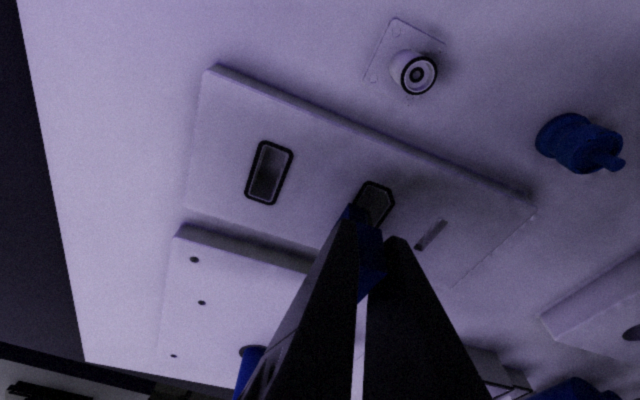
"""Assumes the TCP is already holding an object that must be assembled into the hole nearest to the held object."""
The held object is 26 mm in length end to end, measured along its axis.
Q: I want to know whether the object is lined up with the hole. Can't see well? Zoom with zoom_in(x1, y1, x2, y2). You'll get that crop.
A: zoom_in(280, 140, 410, 270)
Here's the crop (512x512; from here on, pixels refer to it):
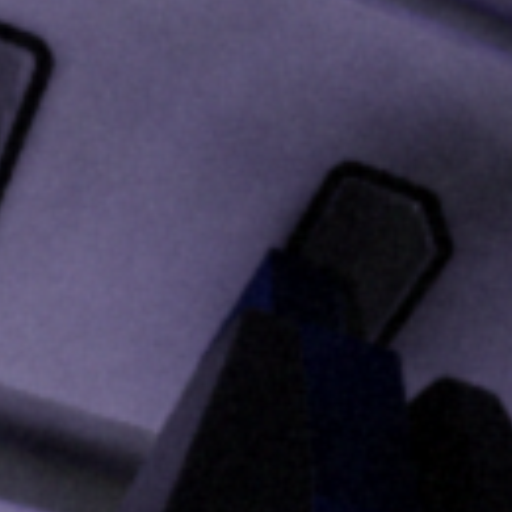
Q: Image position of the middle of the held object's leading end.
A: [271, 322]
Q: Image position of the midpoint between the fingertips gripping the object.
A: [315, 372]
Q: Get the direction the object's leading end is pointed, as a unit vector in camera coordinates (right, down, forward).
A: [0.06, -0.66, 0.75]
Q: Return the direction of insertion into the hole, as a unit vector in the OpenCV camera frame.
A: [0.02, -0.57, 0.82]
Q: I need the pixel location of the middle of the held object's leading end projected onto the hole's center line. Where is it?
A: [351, 289]
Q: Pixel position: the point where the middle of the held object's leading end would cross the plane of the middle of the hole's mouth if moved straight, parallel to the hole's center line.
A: [270, 313]
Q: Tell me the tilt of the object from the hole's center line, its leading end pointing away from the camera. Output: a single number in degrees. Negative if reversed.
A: -6
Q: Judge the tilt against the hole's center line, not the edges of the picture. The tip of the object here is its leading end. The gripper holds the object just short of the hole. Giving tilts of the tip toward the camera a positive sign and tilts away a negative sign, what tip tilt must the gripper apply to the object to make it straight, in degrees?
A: -6°
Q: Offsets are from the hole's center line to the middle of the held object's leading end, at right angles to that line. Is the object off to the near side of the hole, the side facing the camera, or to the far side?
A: far
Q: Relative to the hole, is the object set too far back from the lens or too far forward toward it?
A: Too far back from the lens, 2.5 mm.
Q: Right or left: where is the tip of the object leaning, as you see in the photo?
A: right
